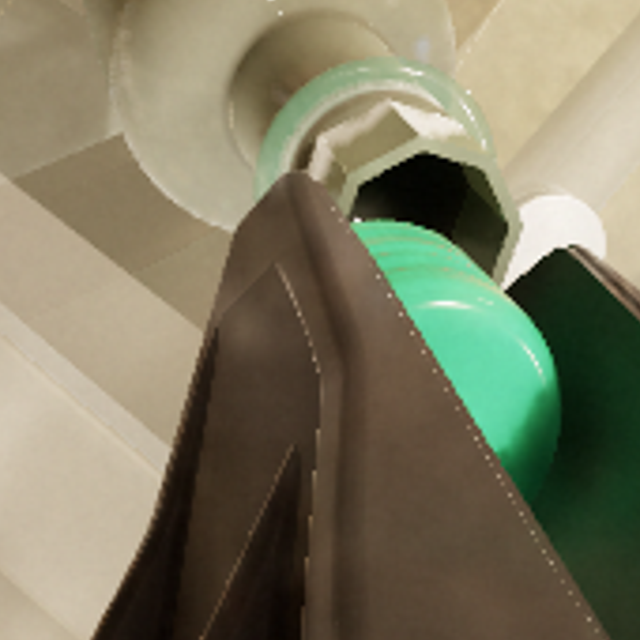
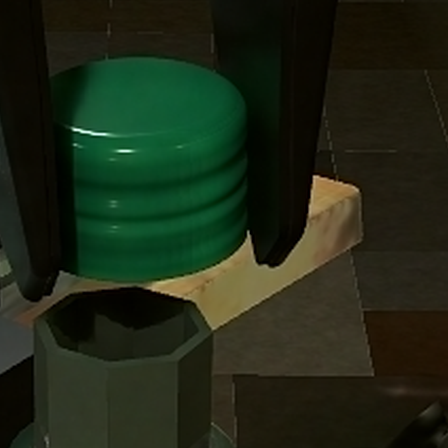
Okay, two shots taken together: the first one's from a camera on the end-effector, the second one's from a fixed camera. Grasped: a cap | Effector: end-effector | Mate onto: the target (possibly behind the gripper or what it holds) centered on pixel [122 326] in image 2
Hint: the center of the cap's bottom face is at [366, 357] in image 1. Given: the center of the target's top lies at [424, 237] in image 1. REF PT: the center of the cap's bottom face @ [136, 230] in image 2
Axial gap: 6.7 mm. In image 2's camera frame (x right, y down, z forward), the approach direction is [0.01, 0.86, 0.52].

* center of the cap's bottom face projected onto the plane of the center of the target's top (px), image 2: [136, 283]

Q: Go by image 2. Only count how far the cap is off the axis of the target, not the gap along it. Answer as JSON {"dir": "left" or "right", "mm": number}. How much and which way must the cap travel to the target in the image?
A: {"dir": "left", "mm": 1.5}

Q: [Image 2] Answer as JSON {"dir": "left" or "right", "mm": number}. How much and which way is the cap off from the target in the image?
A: {"dir": "right", "mm": 1.5}
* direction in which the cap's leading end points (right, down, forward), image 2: [0.04, 0.83, 0.56]

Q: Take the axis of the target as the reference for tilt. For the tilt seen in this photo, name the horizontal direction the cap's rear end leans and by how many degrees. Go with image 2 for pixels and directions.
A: Left, 1.6°
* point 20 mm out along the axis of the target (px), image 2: [123, 158]

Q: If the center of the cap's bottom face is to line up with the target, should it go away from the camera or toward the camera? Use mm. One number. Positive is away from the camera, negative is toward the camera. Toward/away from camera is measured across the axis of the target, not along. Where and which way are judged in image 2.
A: -10.9

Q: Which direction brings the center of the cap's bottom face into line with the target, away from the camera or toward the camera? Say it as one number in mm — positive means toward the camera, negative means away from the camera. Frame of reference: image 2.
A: +10.9
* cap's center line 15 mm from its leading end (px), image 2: [133, 109]

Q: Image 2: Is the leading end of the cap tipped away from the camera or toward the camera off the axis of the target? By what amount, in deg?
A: away, 3.1 degrees

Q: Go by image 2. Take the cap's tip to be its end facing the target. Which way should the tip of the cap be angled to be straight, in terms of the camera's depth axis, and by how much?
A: Toward the camera, 3.1°
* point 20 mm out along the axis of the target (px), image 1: [492, 323]
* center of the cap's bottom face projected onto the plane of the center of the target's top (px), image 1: [348, 327]
